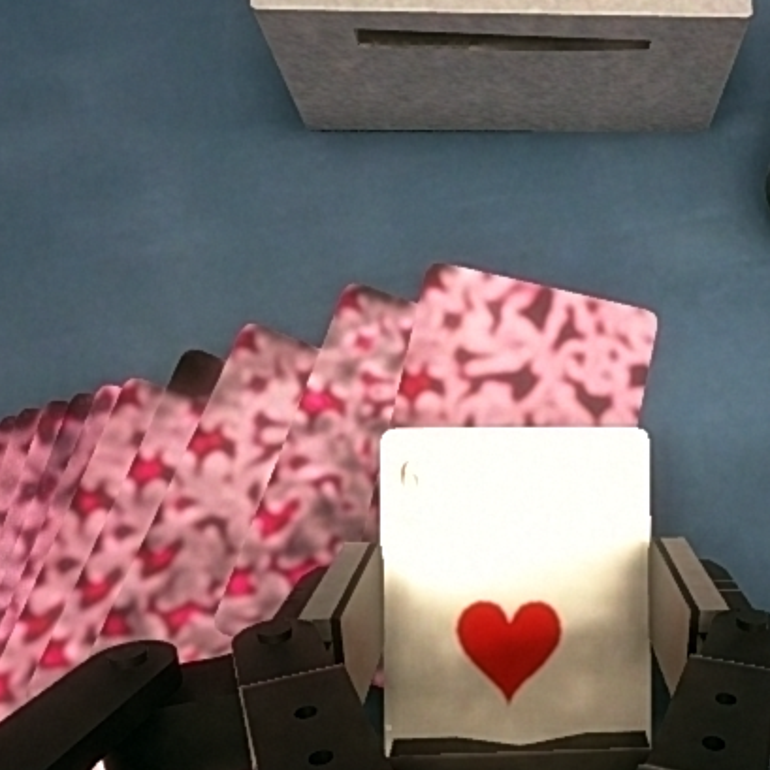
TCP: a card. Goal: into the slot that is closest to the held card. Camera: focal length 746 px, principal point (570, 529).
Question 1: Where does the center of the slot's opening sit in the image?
(505, 43)
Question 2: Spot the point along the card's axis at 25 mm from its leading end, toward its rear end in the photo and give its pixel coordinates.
(517, 546)
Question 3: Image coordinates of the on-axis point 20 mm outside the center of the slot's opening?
(507, 134)
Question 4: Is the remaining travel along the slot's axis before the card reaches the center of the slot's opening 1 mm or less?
No
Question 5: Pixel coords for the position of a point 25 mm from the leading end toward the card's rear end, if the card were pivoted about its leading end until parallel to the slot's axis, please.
(519, 546)
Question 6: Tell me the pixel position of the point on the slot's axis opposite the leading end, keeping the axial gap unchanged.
(514, 415)
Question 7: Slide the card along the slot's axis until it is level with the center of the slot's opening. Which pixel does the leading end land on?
(506, 78)
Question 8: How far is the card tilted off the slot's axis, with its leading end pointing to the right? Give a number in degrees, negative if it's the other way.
0.8
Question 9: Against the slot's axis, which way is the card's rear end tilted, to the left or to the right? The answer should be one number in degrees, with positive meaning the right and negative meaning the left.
-0.8
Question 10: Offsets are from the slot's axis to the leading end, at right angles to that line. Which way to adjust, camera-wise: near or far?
Near.
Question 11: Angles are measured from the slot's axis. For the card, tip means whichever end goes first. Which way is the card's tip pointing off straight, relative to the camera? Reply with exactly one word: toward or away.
toward
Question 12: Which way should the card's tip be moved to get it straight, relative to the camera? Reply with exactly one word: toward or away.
away
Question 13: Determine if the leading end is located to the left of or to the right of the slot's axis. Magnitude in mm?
0.2 mm right
